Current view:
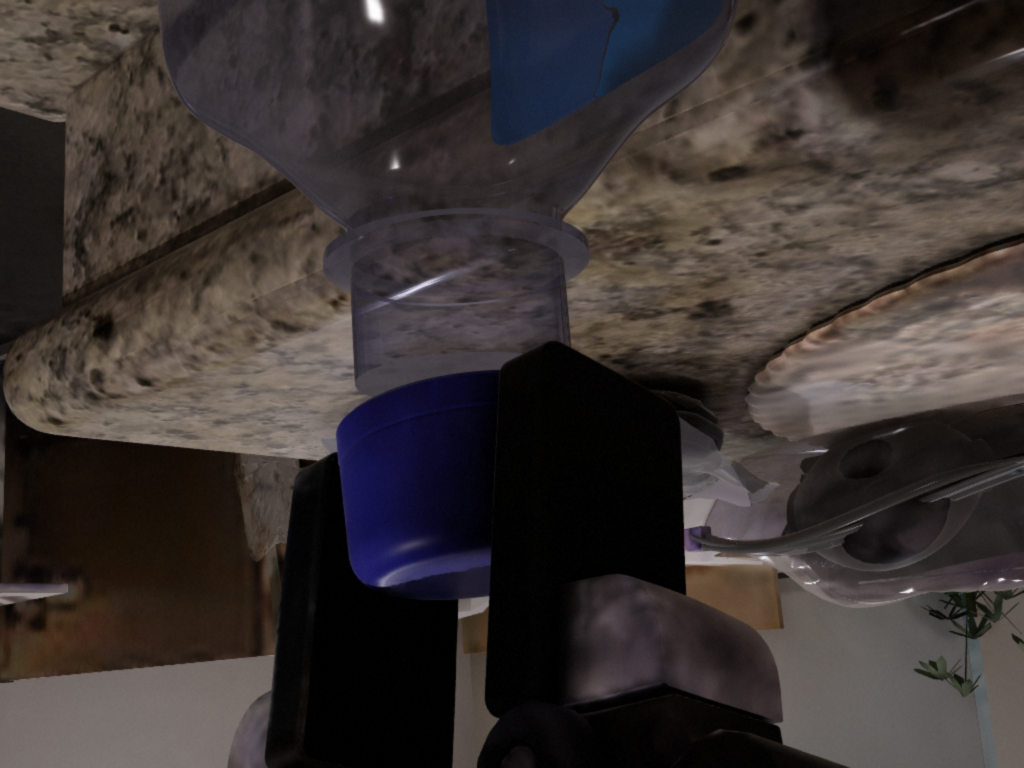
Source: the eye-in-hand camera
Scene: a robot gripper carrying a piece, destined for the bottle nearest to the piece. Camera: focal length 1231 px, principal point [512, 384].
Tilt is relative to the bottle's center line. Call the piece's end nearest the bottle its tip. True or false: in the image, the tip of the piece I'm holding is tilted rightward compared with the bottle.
False
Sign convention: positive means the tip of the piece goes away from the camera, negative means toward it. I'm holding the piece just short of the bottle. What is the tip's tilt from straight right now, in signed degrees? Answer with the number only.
8
